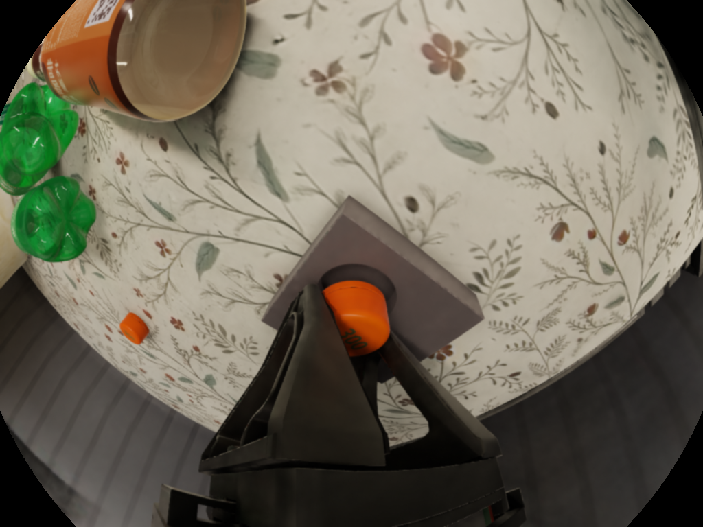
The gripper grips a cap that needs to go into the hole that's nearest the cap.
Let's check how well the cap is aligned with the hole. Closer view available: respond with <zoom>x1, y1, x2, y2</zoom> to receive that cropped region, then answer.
<zoom>270, 230, 410, 370</zoom>
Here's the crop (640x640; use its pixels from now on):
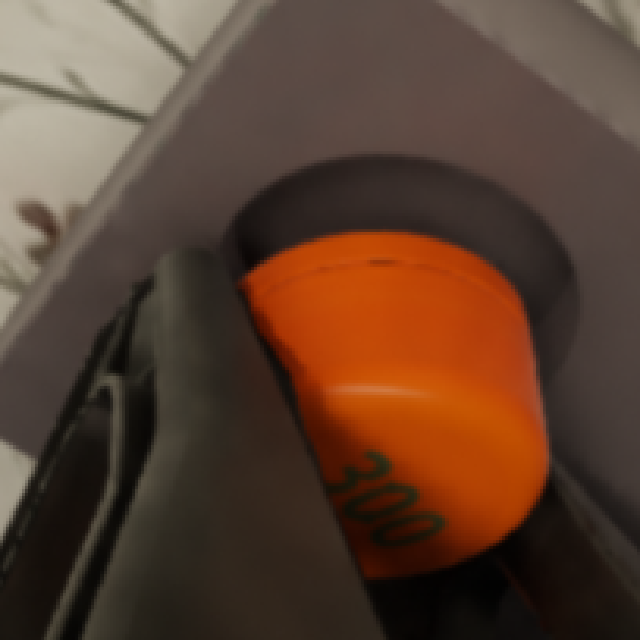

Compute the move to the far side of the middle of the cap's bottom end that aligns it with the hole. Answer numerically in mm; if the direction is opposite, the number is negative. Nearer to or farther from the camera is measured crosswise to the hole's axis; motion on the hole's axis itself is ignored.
-1.0

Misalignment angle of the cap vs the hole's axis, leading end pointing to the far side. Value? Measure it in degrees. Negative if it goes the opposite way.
-3

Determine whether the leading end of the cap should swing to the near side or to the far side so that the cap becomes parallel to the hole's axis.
Far side

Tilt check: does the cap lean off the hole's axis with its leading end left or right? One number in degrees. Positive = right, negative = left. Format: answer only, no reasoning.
-10

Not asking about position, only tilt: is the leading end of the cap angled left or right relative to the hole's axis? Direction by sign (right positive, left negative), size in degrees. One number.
-10
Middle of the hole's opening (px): [394, 308]
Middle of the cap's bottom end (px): [370, 347]
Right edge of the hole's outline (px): [576, 336]
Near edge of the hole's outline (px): [419, 156]
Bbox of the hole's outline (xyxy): [213, 153, 580, 434]
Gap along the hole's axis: 5.0 mm
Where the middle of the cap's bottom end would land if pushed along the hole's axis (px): [375, 313]
